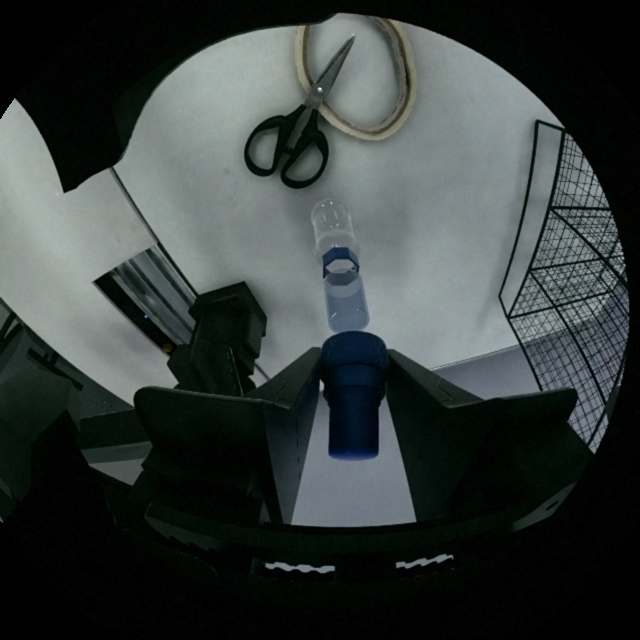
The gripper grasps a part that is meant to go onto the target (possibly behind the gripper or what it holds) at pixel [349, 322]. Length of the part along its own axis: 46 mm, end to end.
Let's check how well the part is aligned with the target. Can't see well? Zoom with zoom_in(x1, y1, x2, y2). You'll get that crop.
zoom_in(240, 250, 480, 490)
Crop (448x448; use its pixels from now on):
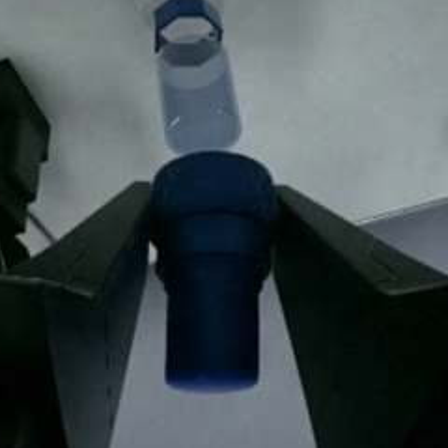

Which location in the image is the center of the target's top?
(203, 135)

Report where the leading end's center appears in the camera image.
(212, 187)

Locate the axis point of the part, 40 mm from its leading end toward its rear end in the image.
(212, 361)

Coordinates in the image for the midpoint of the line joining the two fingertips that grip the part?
(200, 203)

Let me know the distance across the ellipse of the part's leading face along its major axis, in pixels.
122 px

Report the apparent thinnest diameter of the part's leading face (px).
68 px

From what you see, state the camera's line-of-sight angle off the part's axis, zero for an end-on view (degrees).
56°

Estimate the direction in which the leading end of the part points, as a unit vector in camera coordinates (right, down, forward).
[0.07, -0.76, 0.65]

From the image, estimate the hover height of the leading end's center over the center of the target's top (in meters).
0.0193 m

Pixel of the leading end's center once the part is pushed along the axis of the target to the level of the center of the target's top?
(203, 124)

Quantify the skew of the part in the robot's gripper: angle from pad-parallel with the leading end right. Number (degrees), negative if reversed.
+1

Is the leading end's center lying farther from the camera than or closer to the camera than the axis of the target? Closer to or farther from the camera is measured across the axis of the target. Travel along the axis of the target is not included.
Closer

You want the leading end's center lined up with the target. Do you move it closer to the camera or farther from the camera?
Farther
